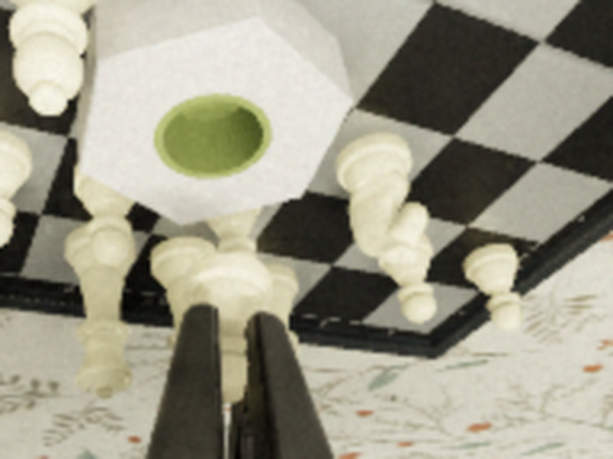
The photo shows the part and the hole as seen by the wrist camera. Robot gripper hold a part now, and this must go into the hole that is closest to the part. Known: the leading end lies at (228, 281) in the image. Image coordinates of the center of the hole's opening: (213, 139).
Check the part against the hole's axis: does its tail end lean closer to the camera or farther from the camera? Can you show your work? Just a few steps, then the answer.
If it were straight, the part would be seen about 57° from end-on
It's seen about 49° from end-on
Its tail end leans 57 - 49 = 8° closer to the camera, so its leading end points farther from the camera
Answer: Closer
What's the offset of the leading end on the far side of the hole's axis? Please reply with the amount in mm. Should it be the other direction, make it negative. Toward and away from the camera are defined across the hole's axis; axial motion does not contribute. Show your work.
Leading end at (228, 281), hole at (213, 139)
Gap along the axis ≈ 29.0 mm
Pushed straight in, it lands at (211, 155)
Its miss has a component of 15.4 px farther from the camera
Scale that way ≈ 3.73 px/mm
Offset = 15.4 / 3.73 = 4.1 mm
Answer: 4.1
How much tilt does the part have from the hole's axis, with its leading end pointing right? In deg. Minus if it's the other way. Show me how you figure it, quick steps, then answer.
Leading end at (228, 281)
20 mm back along its center line: (227, 378)
If it were straight, that would be at (241, 385)
The difference has a component of 13.2 px left
At about 6.33 px/mm, that's 13.2 / 6.33 = 2.1 mm
Its tail end leans asin(2.1 / 20) = 6° that way, so its leading end points right
Answer: 6
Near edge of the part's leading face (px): (224, 251)
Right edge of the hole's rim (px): (263, 133)
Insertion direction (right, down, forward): [-0.13, -0.87, 0.48]
